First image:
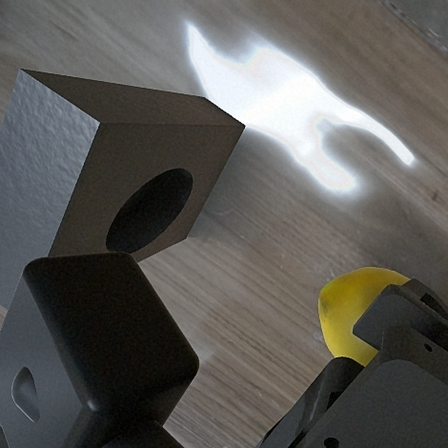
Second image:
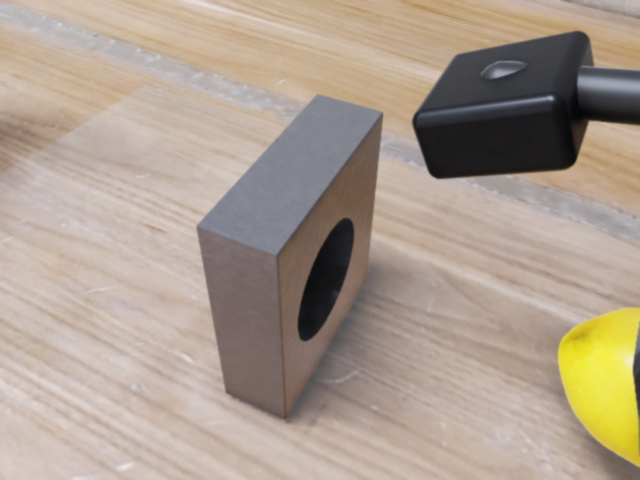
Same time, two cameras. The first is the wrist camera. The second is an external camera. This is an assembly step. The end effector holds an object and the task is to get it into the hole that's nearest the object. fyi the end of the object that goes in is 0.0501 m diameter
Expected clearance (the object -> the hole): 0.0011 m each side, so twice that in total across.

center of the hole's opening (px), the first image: (154,211)
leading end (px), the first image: (321,290)
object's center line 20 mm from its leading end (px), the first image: (354,308)
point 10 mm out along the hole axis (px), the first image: (171,223)
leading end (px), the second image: (561,340)
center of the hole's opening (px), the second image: (327,279)
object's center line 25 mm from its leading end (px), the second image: (625,373)
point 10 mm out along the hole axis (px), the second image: (350,288)
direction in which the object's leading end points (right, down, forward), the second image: [-0.88, -0.45, 0.17]
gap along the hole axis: 0.0903 m
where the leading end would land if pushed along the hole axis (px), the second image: (341,262)
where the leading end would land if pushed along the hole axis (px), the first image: (168,188)
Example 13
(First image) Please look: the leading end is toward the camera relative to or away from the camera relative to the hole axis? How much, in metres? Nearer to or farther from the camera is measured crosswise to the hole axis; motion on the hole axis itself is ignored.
toward, 0.0050 m
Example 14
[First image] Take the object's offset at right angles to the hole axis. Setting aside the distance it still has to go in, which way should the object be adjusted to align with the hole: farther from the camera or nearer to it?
Farther
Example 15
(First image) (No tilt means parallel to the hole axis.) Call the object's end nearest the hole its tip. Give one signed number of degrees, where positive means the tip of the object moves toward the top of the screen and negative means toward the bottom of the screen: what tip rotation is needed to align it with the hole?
5
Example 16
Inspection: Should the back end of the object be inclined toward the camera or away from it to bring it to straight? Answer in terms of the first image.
The back end should be inclined 9° toward the camera.
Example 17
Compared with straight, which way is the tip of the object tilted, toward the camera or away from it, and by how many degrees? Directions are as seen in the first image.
Toward the camera, 9°
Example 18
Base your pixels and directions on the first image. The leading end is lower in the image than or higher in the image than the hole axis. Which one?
higher
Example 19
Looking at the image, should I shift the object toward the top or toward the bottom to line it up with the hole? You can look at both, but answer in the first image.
Shift it toward the bottom of the image.
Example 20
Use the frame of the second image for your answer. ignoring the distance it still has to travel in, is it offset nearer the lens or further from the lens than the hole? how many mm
further from the lens, 10.8 mm
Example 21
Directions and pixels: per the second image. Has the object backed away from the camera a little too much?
Yes
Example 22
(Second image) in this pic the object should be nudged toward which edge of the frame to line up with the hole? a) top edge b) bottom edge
b
